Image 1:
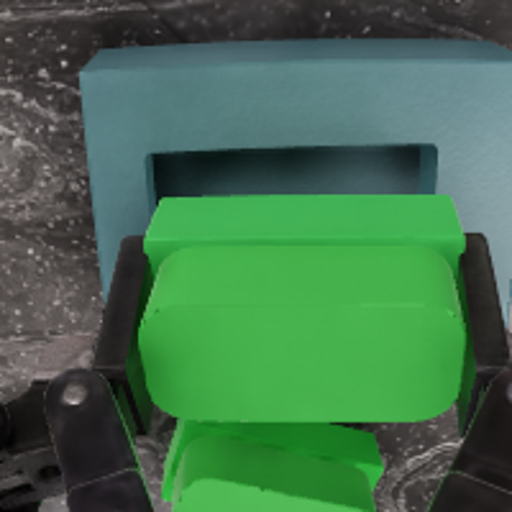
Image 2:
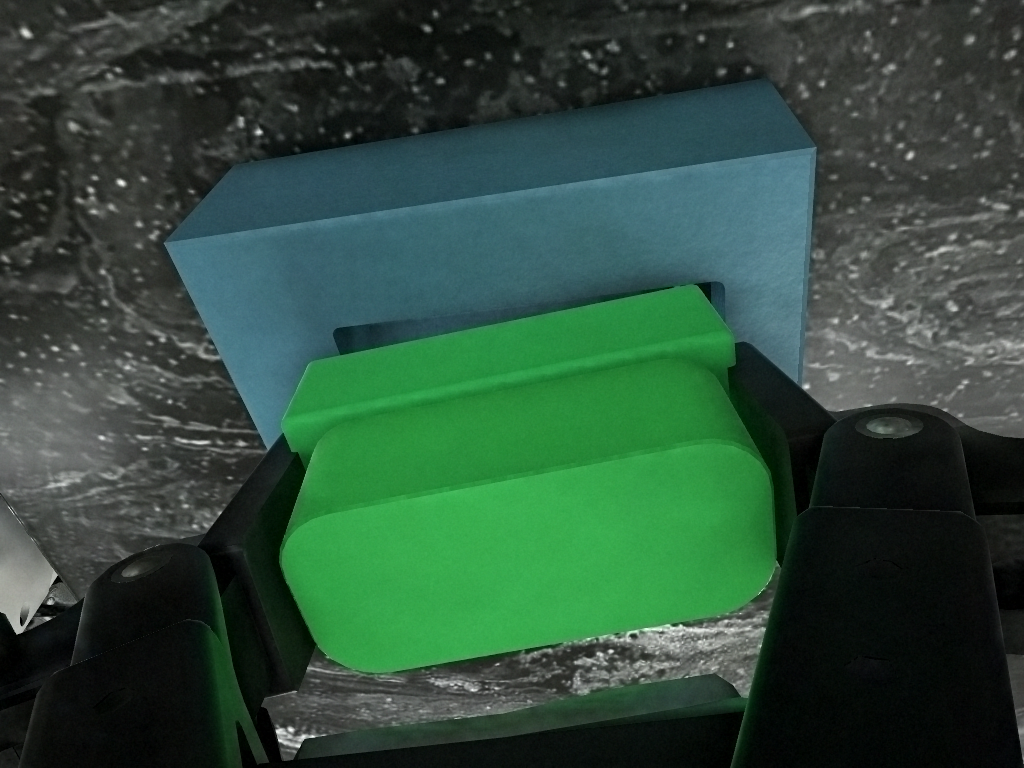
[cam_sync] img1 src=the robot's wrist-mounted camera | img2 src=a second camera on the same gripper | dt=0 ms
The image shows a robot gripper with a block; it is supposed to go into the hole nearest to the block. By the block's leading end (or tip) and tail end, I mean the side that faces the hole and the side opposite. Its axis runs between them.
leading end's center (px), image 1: (306, 257)
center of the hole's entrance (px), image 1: (294, 219)
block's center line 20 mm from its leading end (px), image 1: (304, 308)
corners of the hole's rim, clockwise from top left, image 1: (143, 153), (438, 143), (430, 282), (156, 294)
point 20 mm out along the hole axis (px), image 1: (302, 253)
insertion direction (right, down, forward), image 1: [-0.04, -0.45, 0.89]
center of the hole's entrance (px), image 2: (536, 387)
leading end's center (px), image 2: (518, 406)
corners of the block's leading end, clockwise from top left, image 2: (304, 361), (699, 281), (714, 447), (362, 513)
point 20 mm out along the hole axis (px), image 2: (531, 464)
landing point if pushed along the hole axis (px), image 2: (521, 367)
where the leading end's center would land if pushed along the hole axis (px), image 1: (302, 238)
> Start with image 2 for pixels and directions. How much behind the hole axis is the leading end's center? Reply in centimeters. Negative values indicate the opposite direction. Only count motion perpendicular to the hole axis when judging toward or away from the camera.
-0.43
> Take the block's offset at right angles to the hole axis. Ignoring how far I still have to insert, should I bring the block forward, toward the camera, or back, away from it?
I should bring it back.
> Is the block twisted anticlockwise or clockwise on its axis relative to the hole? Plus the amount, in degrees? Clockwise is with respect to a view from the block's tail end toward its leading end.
1° anticlockwise
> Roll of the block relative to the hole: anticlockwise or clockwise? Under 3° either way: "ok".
ok
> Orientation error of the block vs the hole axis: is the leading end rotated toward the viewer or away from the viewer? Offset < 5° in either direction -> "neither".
away
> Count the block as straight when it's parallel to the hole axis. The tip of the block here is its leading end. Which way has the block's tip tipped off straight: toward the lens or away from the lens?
Away from the lens, by 9°.
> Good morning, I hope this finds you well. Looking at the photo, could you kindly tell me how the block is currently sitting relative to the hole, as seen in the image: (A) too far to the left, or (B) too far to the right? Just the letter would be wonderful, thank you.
A
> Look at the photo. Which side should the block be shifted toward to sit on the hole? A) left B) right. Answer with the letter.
B
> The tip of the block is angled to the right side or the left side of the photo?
It is angled to the left side.
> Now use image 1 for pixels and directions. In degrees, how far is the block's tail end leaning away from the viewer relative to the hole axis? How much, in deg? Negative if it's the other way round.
6
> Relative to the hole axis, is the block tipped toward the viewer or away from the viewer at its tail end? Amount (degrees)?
6° away
